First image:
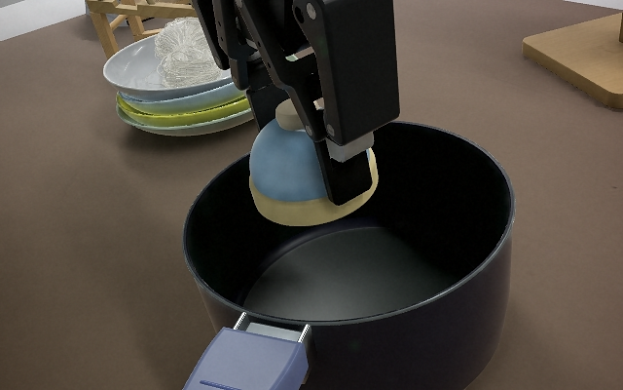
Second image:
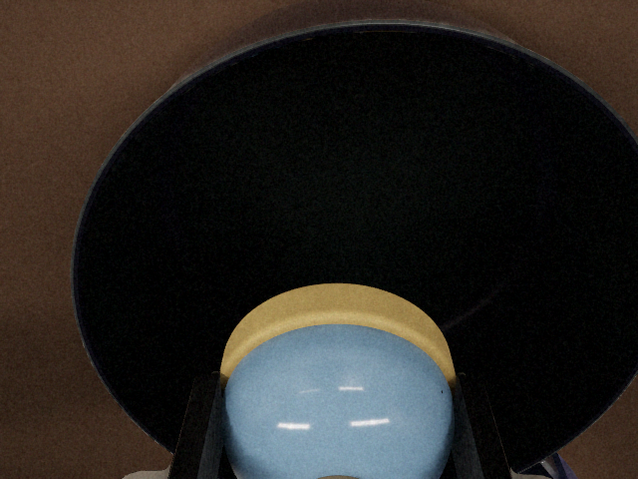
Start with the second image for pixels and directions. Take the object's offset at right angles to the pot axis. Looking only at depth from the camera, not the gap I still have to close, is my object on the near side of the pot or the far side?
It's on the far side.
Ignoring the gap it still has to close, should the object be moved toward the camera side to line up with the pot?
Yes
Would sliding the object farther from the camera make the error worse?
Yes
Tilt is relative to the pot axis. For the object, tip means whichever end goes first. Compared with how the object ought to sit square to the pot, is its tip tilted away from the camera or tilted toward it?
Toward it
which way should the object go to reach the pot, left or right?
right
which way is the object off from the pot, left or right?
left
